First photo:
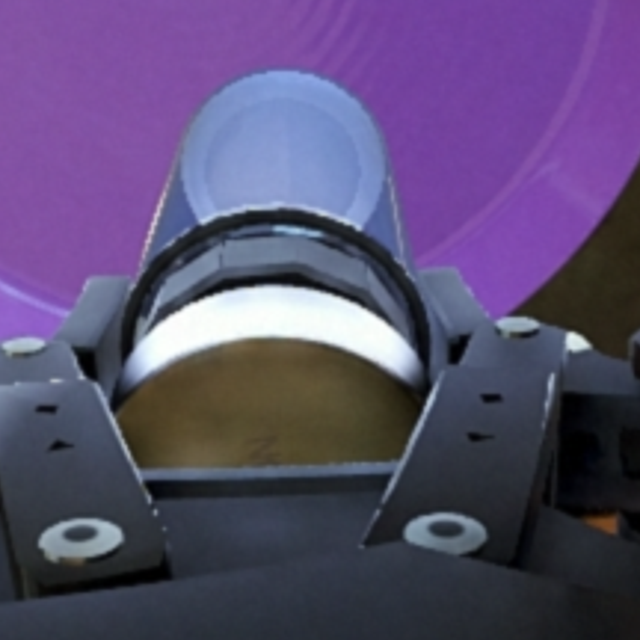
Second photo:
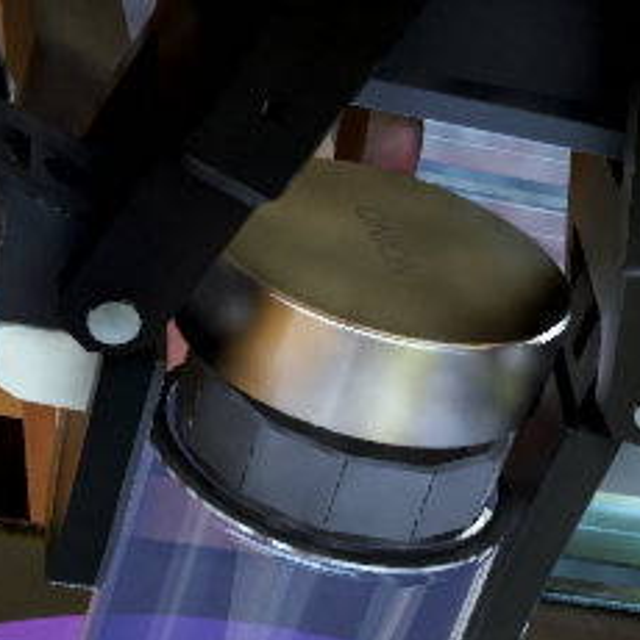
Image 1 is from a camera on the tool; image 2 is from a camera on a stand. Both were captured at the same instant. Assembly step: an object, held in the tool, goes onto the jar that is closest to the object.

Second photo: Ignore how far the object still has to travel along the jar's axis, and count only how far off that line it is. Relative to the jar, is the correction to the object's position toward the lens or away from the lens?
Toward the lens
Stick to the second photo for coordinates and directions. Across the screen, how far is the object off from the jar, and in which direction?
1.4 mm to the left
